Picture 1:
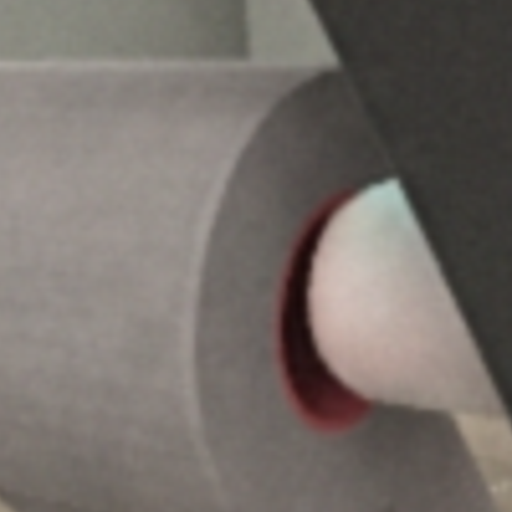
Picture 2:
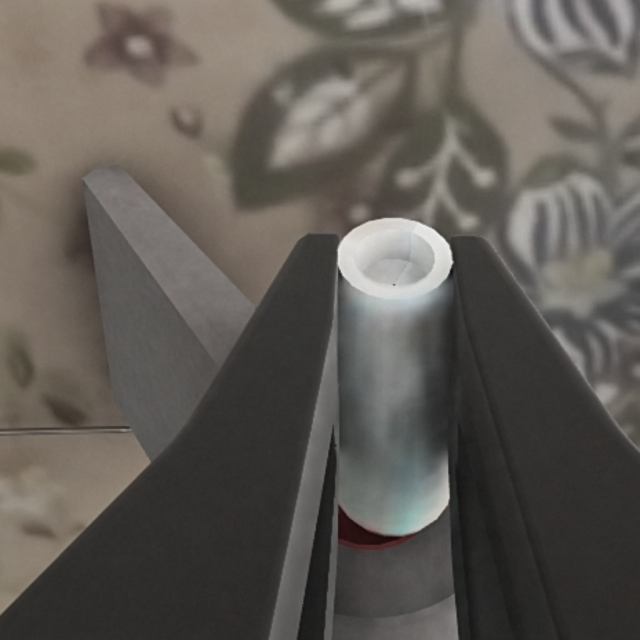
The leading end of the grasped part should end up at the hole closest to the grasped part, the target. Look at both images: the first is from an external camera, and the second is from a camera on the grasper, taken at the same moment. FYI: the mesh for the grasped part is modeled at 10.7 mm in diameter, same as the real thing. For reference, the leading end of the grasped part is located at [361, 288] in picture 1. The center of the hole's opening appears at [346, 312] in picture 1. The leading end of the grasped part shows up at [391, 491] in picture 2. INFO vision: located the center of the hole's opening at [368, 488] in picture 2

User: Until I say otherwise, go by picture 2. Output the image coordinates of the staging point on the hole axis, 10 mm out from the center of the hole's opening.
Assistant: [367, 413]

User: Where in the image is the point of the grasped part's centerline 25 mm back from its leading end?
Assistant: [394, 287]

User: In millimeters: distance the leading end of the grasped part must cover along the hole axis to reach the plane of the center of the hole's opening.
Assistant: 2.4 mm

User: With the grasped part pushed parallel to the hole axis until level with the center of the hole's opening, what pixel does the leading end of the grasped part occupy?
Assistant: [391, 508]

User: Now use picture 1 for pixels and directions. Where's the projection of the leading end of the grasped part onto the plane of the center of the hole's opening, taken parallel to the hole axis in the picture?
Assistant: [321, 283]

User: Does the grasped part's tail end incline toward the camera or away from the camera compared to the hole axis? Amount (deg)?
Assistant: 0°

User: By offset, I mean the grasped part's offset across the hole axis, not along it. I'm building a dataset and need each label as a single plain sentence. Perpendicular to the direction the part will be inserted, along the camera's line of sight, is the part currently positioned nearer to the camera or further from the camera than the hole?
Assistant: It is positioned nearer to the camera.

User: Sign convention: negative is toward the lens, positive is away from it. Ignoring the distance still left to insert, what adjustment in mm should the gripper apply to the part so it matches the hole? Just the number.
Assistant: 2.7

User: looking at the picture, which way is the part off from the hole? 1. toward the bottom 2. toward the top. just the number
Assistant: 2

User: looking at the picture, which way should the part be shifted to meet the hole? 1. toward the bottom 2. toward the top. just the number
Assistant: 1

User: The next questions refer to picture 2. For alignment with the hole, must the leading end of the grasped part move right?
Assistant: No
